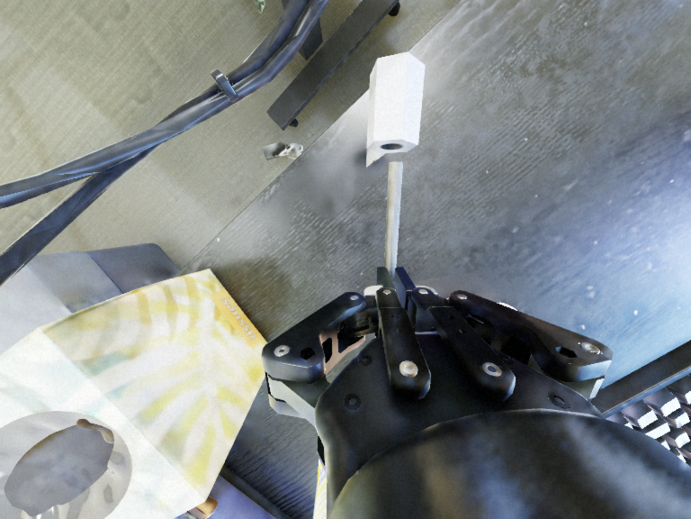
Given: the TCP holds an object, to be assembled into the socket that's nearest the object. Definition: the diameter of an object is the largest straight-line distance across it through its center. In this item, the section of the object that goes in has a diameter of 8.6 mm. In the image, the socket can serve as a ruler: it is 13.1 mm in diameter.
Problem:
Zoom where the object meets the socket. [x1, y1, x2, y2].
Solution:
[350, 110, 460, 220]
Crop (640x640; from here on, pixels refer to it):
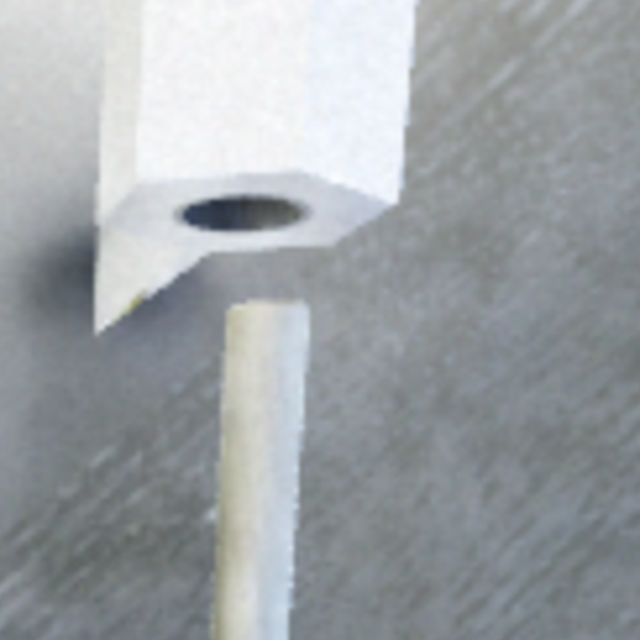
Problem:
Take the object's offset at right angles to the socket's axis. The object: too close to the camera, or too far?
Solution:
Too close
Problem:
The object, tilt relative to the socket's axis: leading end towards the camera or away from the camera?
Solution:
Towards
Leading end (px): (268, 304)
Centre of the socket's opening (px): (241, 215)
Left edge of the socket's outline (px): (180, 216)
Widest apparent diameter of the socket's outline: 122 px
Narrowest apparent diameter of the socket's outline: 35 px
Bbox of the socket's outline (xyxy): [181, 196, 303, 231]
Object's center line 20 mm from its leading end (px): (257, 498)
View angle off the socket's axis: 74.8°
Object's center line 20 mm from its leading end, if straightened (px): (254, 498)
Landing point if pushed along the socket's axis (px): (275, 201)
